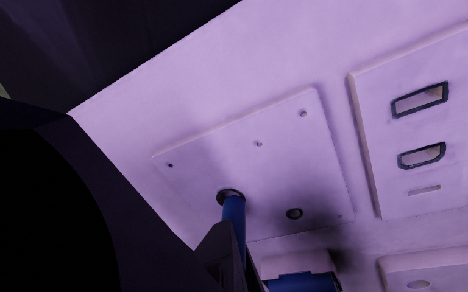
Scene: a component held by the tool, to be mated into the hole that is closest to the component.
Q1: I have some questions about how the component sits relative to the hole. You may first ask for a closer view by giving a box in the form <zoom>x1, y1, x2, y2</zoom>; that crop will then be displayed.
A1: <zoom>180, 160, 280, 260</zoom>
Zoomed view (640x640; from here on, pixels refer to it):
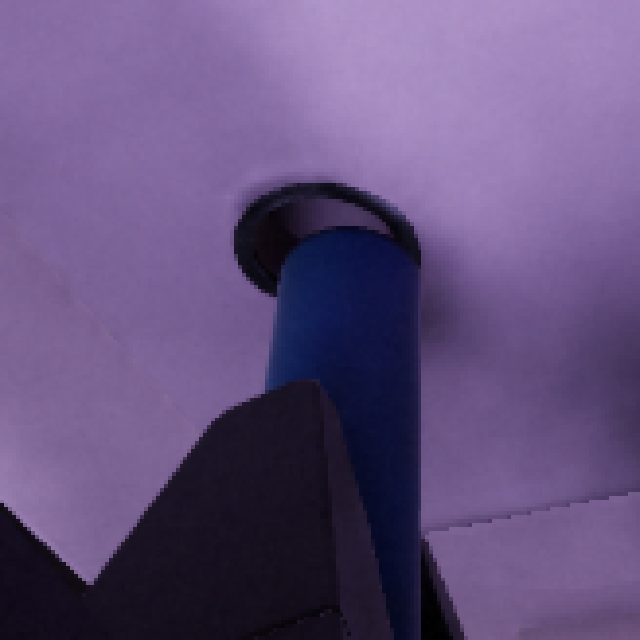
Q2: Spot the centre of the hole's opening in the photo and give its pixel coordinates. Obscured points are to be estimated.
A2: (325, 250)
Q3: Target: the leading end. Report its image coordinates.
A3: (350, 278)
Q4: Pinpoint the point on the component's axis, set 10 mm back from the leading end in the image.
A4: (346, 344)
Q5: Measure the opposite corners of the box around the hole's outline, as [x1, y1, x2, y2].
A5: [253, 197, 398, 300]
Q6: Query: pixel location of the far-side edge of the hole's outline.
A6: (319, 299)
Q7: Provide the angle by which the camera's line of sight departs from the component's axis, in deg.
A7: 43
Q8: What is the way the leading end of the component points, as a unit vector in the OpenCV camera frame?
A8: [0.05, -0.44, 0.90]
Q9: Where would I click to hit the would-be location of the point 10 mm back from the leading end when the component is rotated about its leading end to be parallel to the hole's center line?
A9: (342, 352)
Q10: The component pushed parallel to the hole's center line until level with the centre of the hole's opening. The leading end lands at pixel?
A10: (353, 254)
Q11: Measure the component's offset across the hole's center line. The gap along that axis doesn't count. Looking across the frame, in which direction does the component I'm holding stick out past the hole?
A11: To the right.
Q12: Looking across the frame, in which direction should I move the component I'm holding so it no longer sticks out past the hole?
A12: To the left.
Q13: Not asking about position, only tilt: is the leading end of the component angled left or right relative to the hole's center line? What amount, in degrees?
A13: 2 deg left
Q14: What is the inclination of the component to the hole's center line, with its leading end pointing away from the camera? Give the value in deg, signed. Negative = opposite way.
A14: +7
